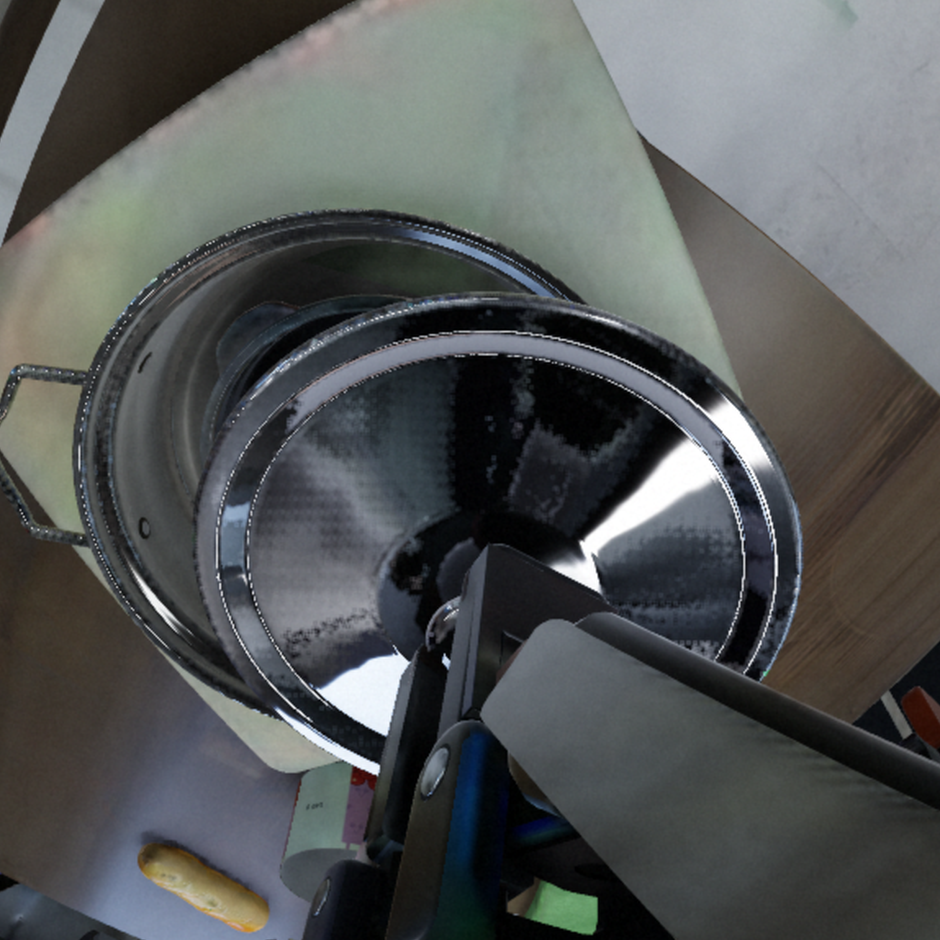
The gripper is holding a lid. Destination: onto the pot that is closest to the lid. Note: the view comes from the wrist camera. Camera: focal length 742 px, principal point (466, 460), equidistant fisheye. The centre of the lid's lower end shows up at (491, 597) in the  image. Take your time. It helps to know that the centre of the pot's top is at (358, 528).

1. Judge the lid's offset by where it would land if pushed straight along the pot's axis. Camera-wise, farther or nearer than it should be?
Farther

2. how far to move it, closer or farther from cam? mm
closer, 7 mm

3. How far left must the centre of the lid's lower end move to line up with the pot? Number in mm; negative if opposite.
22
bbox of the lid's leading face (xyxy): [234, 336, 759, 768]
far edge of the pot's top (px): (353, 738)
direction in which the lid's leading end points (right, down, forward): [0.09, -0.45, 0.89]
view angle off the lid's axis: 38 degrees
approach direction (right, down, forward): [0.01, -0.45, 0.89]
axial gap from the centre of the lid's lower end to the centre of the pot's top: 5 mm
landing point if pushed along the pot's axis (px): (491, 578)
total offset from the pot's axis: 23 mm
